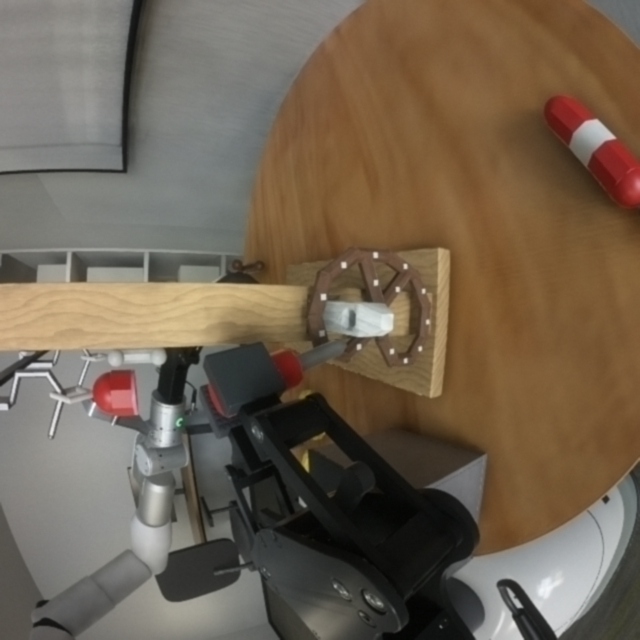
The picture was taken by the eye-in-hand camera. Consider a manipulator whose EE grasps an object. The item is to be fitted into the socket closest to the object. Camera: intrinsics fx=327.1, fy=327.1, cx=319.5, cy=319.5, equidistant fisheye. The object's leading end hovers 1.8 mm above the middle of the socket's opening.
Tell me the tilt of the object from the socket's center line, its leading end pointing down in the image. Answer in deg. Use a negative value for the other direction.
-14
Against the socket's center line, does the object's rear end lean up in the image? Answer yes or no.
no
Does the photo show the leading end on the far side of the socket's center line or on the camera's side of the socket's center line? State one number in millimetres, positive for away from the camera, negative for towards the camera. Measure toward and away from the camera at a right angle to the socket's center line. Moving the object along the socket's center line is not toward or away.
1
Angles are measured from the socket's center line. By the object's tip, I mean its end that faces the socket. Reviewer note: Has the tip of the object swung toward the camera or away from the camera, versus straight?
The tip has swung 9° away from the camera.
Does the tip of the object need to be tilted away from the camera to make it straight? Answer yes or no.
no
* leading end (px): (344, 344)
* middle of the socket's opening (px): (348, 318)
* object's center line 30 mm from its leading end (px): (284, 370)
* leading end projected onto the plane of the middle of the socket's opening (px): (348, 344)
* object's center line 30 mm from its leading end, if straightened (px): (274, 348)
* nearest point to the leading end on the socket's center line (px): (344, 318)
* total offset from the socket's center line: 10 mm
